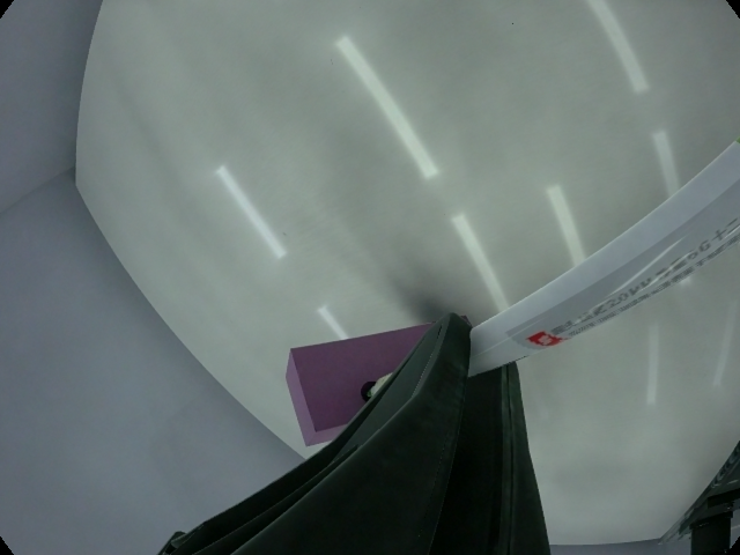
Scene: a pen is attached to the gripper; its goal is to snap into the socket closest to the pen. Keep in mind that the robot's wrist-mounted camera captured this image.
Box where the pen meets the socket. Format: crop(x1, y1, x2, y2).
crop(300, 340, 420, 460)
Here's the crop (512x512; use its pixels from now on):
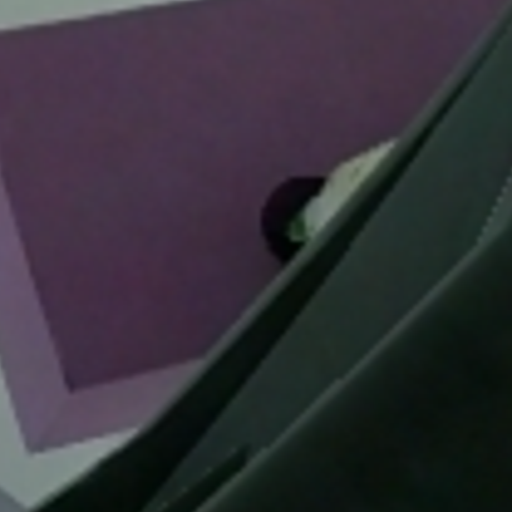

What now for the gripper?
Swing the pen's rear end 6° left and 12° toward the top of the picture, pivoting on its leading end. Shift the pen 2.2 mm right and 1.1 mm toward the top of the picture. Then slide it straight in.
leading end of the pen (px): (294, 231)
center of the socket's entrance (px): (315, 225)
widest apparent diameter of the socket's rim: 110 px
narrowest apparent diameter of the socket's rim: 97 px
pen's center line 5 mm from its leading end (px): (316, 223)
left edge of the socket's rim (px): (261, 219)
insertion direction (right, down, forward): [-0.29, 0.65, 0.70]
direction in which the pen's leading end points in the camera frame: [-0.39, 0.46, 0.80]
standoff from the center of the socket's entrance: 0.6 mm
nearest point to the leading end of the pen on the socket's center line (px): (316, 223)
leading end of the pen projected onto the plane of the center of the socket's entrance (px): (292, 233)
